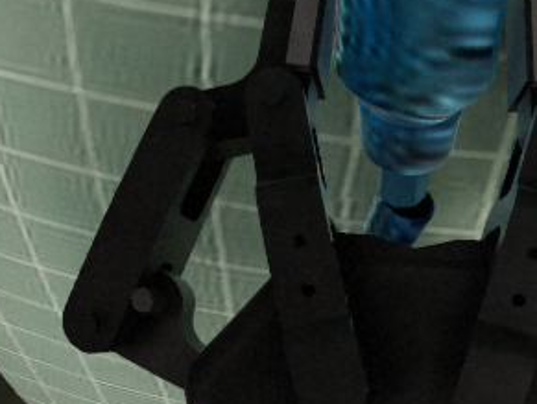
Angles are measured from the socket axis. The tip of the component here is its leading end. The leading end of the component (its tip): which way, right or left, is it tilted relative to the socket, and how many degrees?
Right, 13°
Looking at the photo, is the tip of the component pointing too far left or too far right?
It's pointing too far right.
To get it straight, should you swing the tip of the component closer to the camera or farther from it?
closer
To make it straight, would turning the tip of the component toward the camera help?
Yes
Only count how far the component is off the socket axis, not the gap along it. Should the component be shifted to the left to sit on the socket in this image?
No
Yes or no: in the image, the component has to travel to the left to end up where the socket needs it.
No
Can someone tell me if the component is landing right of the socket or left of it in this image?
It's landing left of it.
